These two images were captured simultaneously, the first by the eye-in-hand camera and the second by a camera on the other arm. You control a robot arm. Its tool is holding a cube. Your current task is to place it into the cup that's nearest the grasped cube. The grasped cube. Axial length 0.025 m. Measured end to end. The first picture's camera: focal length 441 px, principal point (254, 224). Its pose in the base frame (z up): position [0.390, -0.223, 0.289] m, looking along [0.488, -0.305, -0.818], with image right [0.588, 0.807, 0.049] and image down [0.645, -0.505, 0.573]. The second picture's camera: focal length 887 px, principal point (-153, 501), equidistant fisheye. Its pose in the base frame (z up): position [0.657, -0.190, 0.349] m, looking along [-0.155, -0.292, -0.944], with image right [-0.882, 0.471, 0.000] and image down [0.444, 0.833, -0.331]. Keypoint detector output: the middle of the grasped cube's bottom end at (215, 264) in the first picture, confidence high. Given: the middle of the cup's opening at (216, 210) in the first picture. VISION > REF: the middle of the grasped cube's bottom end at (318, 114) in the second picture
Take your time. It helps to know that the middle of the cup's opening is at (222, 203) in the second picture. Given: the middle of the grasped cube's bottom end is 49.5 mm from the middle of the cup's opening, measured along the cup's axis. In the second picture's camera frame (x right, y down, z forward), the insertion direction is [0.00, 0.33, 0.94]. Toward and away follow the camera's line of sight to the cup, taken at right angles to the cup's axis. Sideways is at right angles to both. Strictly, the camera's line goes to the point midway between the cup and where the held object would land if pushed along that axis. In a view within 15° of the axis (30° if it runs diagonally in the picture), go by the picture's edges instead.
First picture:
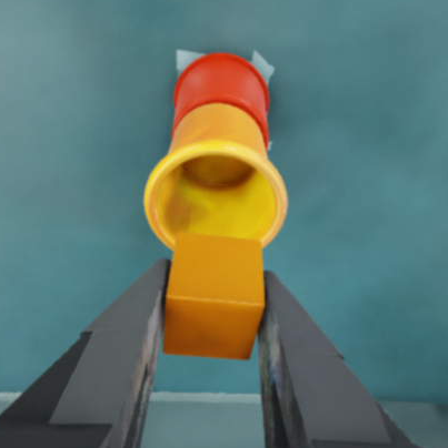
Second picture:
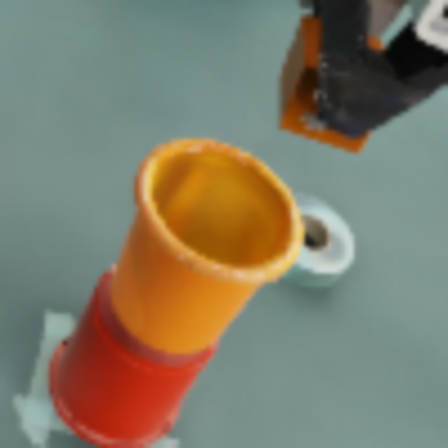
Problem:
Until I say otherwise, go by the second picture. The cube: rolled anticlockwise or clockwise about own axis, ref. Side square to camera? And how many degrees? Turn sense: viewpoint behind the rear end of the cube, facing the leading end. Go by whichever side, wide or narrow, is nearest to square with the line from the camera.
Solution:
17 deg anticlockwise
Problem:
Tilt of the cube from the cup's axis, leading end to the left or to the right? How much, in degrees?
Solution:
5 deg right
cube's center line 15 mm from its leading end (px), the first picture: (212, 302)
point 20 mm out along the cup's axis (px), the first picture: (214, 239)
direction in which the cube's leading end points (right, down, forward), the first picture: [-0.02, -0.64, 0.77]
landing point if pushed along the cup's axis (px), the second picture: (258, 214)
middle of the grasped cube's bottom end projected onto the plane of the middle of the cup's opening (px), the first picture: (218, 184)
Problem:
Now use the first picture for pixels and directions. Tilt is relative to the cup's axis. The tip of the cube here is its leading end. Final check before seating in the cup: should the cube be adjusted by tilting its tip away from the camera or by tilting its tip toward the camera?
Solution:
It should be adjusted by tilting its tip 5° away from the camera.
